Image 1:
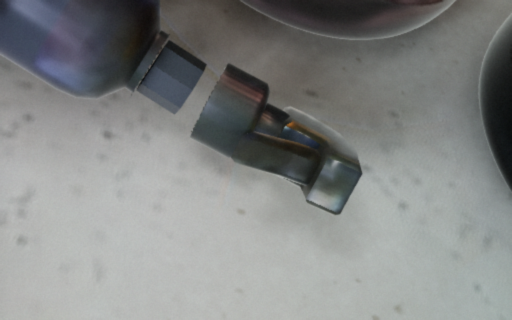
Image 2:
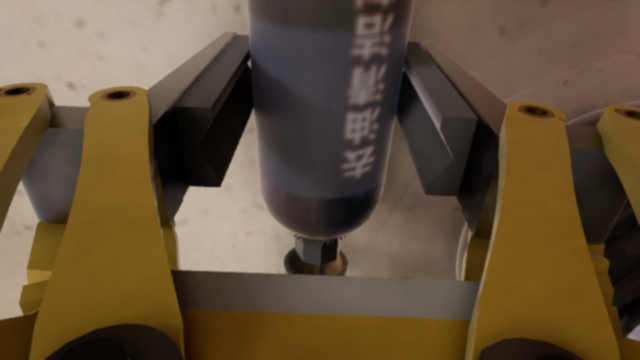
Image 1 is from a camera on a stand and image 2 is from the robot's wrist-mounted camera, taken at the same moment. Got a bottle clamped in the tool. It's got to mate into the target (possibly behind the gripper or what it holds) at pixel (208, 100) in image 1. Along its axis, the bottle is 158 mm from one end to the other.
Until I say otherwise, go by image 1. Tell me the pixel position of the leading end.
(190, 89)

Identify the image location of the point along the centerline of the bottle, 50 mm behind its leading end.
(66, 10)

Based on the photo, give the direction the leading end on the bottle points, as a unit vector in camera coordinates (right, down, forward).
[0.83, 0.53, 0.17]

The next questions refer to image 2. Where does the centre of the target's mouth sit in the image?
(316, 261)

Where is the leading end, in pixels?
(318, 248)

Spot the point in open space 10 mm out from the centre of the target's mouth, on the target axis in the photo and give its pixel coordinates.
(316, 243)

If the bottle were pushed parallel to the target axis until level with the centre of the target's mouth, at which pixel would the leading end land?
(317, 261)

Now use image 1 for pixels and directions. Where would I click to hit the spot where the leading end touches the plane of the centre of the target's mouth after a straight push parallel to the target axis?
(209, 99)

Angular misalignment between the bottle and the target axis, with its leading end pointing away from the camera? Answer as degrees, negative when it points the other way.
6

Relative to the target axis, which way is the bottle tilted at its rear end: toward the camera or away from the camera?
Toward

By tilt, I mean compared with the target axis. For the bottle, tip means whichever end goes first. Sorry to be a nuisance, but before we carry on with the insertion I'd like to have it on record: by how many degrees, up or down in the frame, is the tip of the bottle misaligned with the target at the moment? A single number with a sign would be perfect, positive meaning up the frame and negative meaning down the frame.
-5°

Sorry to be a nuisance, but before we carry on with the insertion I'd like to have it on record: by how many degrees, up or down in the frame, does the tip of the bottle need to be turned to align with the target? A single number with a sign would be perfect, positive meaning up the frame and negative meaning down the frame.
+5°

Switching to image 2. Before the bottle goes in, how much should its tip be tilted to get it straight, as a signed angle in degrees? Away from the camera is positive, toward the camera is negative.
-8°

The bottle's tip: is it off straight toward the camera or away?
Away, by 8°.
